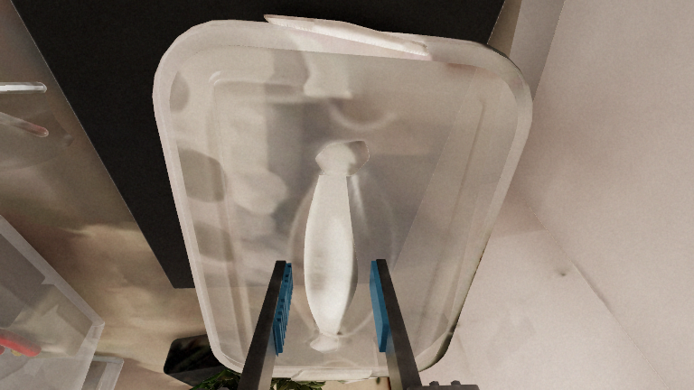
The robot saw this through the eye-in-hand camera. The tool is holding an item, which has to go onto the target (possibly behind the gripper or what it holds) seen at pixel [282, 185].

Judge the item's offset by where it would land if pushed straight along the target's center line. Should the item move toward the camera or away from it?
toward

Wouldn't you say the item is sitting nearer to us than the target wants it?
No

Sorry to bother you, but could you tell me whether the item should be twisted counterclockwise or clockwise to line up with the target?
Clockwise

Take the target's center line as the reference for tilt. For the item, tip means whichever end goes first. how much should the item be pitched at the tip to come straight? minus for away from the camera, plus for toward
+15°

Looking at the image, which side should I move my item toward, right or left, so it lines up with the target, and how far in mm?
Left, 36.7 mm

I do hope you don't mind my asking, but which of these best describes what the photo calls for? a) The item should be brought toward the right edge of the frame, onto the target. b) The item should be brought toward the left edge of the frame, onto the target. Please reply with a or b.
b

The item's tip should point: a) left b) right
a

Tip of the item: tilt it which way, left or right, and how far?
4° to the left
